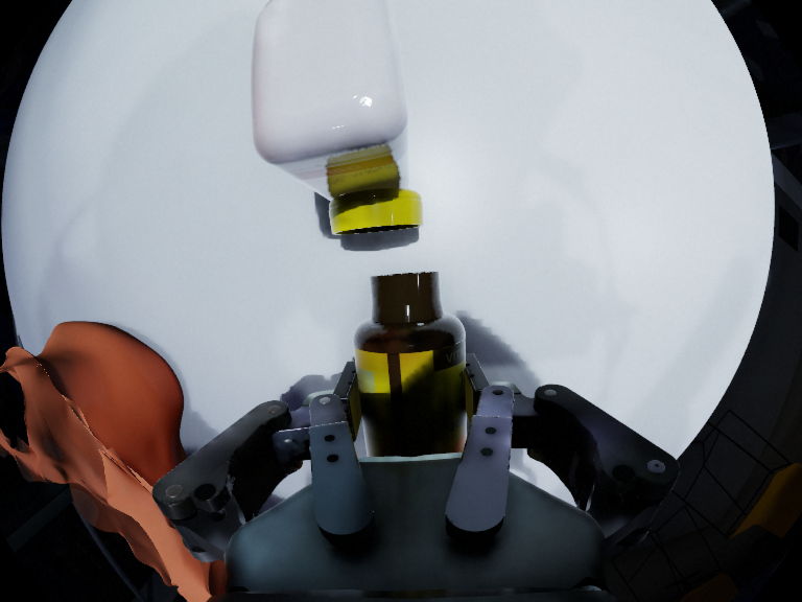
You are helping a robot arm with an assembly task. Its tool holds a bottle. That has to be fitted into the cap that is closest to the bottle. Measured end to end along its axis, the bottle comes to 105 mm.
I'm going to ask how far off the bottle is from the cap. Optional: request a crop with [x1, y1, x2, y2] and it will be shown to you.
[210, 180, 520, 490]
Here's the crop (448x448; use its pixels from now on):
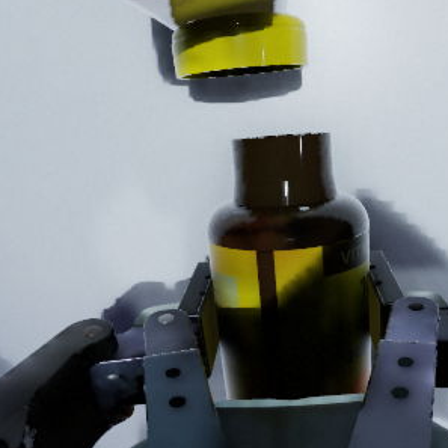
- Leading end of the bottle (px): (280, 135)
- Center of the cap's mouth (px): (242, 71)
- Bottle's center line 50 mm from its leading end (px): (292, 293)
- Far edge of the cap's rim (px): (244, 74)
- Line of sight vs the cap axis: 87°
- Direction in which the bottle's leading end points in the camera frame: [-0.07, -0.99, -0.10]
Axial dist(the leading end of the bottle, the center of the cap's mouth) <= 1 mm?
No
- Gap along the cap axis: 20 mm
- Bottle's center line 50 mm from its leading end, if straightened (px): (294, 288)
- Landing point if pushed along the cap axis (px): (274, 68)
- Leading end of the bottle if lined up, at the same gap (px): (248, 138)
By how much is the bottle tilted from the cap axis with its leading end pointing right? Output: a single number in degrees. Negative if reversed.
1
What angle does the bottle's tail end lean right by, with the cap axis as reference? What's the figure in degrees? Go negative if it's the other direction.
-1
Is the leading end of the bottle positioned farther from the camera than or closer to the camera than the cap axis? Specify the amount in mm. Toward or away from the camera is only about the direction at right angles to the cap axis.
Hard to tell from this view: probably between 6 mm closer and 21 mm farther. I'd look again from closer, or from another side.
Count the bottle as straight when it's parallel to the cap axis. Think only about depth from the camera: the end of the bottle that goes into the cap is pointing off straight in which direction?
Away from the camera
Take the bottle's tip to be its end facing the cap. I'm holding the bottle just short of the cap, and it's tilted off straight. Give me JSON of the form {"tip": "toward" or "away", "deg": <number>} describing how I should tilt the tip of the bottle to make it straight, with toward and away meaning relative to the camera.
{"tip": "toward", "deg": 4}
